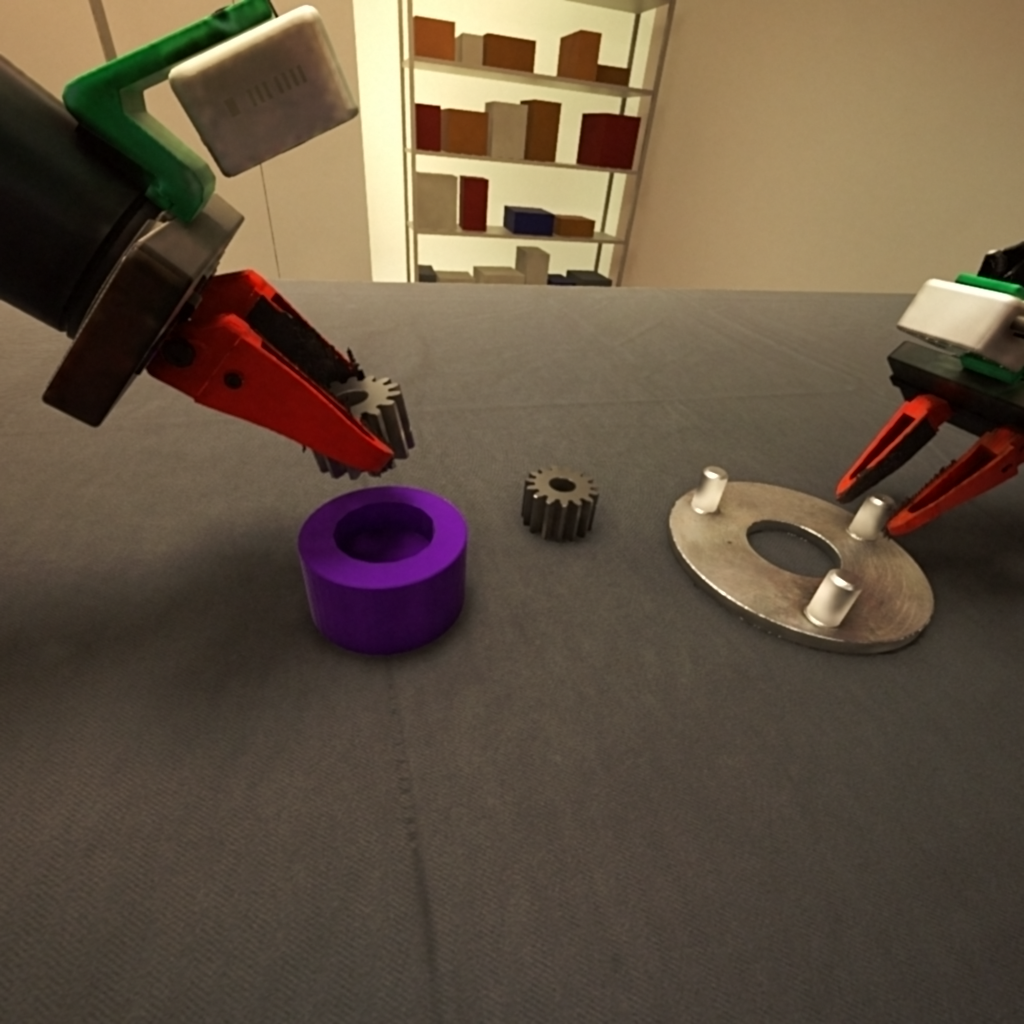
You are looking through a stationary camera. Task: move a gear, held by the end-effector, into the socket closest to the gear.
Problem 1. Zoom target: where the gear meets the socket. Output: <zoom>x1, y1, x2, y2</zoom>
<zoom>250, 350, 520, 620</zoom>
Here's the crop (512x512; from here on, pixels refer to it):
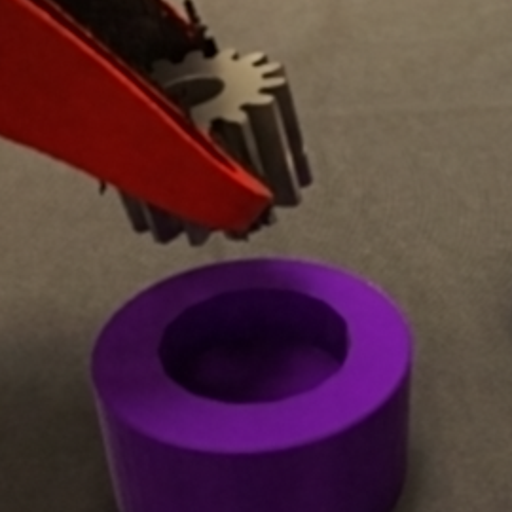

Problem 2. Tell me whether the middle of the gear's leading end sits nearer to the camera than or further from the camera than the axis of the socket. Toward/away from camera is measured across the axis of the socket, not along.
Further

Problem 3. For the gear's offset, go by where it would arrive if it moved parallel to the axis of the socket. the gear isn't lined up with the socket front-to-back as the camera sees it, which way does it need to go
forward, toward the camera

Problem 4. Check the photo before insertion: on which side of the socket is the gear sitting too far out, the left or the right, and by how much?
The left, 5.1 mm

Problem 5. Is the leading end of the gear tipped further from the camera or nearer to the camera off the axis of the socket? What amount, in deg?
Further, 1.3°
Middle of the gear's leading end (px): (220, 192)
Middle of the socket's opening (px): (256, 341)
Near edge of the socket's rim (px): (262, 403)
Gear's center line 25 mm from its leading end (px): (188, 94)
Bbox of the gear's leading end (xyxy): [128, 146, 311, 248]
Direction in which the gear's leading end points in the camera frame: [0.09, 0.77, 0.64]
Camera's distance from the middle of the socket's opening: 22.9 cm
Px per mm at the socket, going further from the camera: 2.7
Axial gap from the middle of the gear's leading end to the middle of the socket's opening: 26.3 mm
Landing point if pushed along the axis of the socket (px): (229, 286)
